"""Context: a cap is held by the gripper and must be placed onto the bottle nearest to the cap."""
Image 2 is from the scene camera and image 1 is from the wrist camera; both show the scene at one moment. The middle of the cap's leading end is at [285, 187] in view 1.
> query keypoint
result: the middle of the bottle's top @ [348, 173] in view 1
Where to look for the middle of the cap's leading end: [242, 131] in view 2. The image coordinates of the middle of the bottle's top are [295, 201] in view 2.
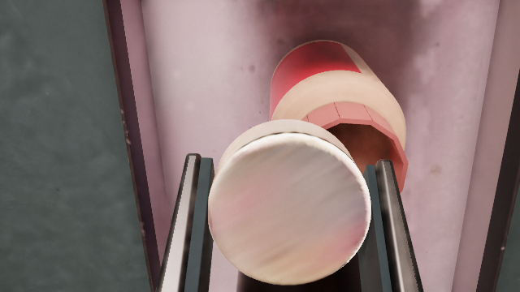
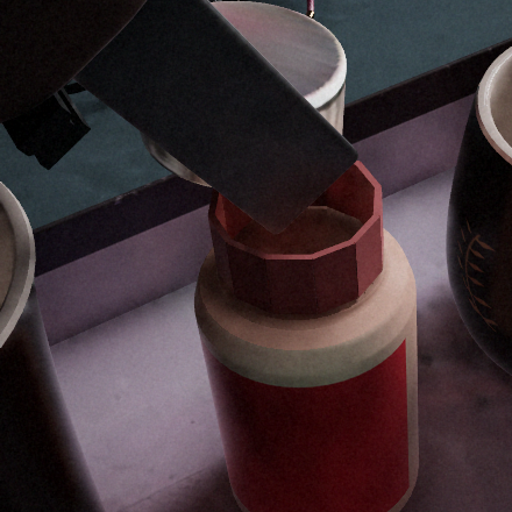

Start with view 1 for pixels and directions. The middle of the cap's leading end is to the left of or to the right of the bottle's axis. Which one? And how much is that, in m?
left, 0.019 m

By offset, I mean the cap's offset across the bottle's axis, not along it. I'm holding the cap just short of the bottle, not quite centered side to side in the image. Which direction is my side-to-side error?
Leftward.
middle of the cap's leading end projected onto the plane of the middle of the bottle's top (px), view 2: [245, 155]

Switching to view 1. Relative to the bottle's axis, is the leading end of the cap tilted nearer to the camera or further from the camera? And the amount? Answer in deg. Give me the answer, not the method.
further, 6°

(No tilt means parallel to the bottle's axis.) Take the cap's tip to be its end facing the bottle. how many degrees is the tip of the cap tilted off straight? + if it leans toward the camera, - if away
-6°
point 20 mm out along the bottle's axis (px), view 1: [360, 208]
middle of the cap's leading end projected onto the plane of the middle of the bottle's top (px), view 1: [285, 177]
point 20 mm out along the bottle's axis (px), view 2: [286, 120]
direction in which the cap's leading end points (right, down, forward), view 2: [-0.11, 0.72, 0.69]
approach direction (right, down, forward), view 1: [0.03, -0.40, 0.92]

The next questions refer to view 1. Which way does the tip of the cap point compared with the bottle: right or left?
Left

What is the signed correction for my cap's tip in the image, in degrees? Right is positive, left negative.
2°
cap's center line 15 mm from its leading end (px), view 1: [288, 209]
